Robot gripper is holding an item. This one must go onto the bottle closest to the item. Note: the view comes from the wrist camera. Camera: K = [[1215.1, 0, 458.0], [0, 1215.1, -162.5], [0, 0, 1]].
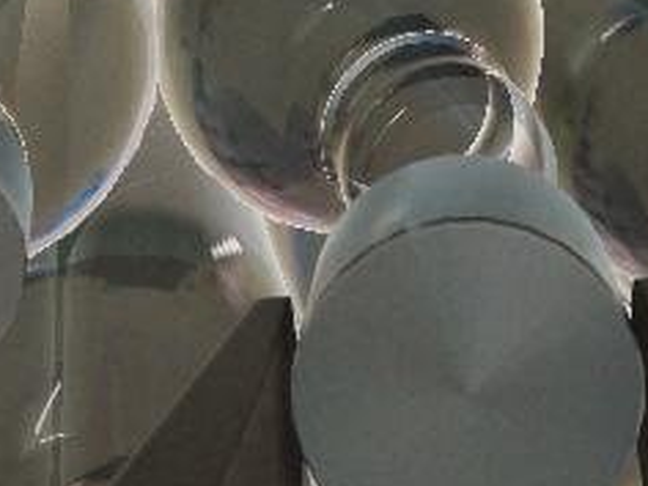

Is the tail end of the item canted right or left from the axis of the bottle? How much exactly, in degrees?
16.1° left
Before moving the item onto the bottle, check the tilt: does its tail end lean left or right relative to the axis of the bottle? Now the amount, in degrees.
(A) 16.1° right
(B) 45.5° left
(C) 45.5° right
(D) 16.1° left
D
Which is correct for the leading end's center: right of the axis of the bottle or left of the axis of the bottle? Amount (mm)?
8.9 mm left
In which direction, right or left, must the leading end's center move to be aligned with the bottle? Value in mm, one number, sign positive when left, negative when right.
-8.9
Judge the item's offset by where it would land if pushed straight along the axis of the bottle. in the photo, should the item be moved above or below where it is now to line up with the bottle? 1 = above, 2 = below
2
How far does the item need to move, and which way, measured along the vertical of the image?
2.7 mm toward the bottom
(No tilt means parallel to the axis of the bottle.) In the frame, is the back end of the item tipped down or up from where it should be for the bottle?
up
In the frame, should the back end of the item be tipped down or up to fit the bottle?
down
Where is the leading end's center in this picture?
(463, 304)
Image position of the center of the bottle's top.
(460, 185)
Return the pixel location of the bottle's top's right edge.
(558, 172)
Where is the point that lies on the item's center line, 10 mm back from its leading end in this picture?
(465, 354)
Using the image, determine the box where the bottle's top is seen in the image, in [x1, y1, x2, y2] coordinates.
[358, 85, 557, 283]
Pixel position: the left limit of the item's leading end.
(310, 311)
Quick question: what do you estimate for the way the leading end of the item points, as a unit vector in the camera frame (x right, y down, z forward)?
[-0.02, -0.04, 1.00]
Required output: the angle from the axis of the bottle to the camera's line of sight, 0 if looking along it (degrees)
30.2
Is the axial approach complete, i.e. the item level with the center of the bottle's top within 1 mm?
no
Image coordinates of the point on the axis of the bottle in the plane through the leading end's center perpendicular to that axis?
(552, 315)
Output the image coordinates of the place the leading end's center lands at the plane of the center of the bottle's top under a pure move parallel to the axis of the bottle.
(386, 174)
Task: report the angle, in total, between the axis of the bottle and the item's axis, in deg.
17.6
